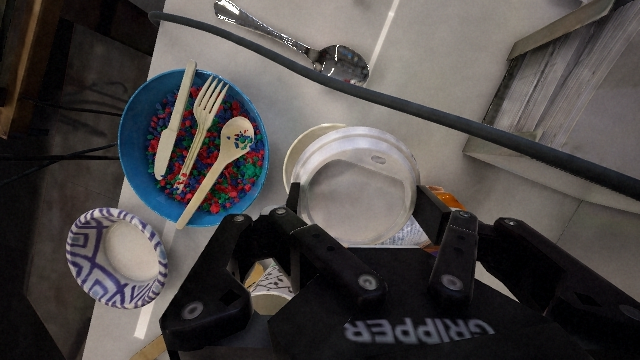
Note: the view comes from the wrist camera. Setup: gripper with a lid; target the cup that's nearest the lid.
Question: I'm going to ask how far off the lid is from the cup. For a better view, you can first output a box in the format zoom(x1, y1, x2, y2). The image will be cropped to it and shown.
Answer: zoom(220, 80, 480, 340)
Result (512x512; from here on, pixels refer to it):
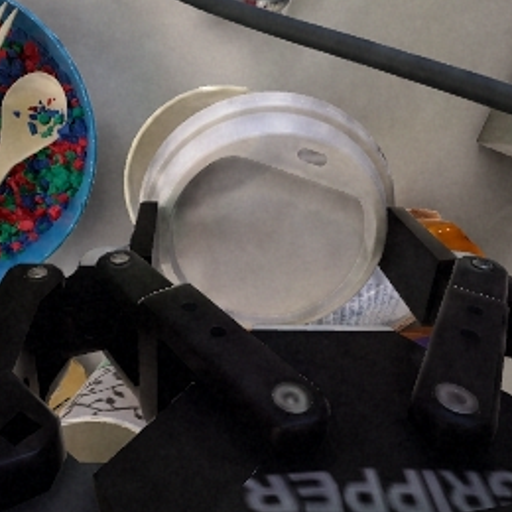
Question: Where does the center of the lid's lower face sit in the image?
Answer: (264, 217)
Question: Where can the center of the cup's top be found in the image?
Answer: (221, 186)
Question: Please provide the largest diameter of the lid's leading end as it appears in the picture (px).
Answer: 256
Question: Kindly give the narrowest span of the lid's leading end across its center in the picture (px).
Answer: 224
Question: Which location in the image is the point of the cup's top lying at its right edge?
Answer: (323, 187)
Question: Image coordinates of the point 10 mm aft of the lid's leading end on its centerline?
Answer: (267, 231)
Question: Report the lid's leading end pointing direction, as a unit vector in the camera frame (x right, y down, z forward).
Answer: [0.03, -0.42, 0.91]
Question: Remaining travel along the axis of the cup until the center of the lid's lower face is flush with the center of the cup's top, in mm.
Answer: Unclear from nearly end-on: roughly 21 to 43 mm. A look from the side would settle it.
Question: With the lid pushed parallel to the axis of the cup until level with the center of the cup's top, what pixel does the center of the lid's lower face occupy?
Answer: (259, 199)
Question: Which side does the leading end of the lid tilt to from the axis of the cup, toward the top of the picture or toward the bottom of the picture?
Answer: Up
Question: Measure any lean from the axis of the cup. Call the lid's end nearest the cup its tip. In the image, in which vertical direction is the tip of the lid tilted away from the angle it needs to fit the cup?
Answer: Up
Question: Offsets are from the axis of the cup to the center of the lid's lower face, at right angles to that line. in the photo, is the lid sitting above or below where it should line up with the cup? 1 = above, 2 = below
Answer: 2
